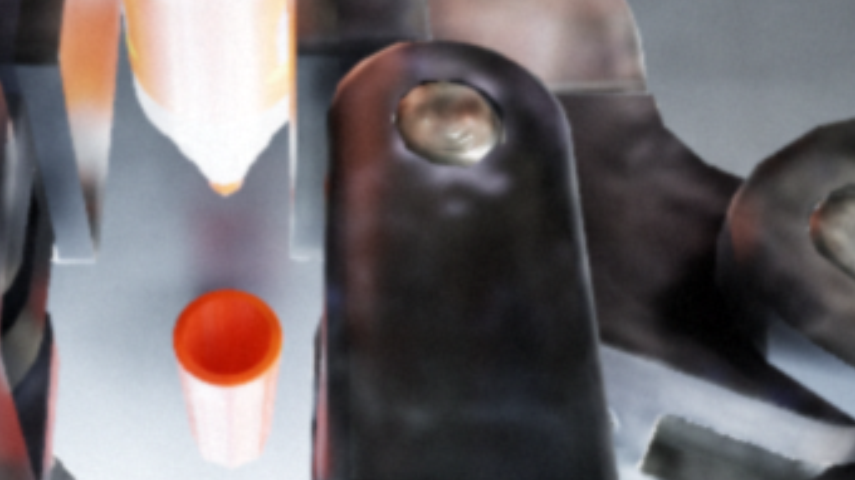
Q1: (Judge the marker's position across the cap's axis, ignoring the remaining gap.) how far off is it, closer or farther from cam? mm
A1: closer, 5 mm

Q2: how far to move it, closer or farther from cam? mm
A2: farther, 5 mm

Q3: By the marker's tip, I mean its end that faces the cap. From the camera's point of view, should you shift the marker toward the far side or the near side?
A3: The far side

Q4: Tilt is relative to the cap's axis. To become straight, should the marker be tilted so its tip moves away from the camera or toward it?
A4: It should be tilted so its tip moves toward the camera.
